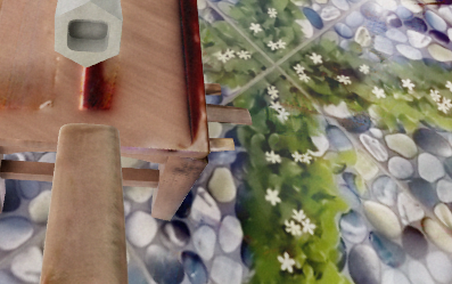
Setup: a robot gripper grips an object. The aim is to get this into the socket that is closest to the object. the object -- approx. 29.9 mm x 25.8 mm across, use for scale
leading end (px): x=89, y=139
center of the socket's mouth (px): x=88, y=36
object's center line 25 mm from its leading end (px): x=87, y=178
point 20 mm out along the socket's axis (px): x=87, y=50
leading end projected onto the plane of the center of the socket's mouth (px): x=90, y=38
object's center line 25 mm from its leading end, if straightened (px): x=88, y=179
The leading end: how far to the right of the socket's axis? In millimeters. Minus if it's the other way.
1.7
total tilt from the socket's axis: 1 deg
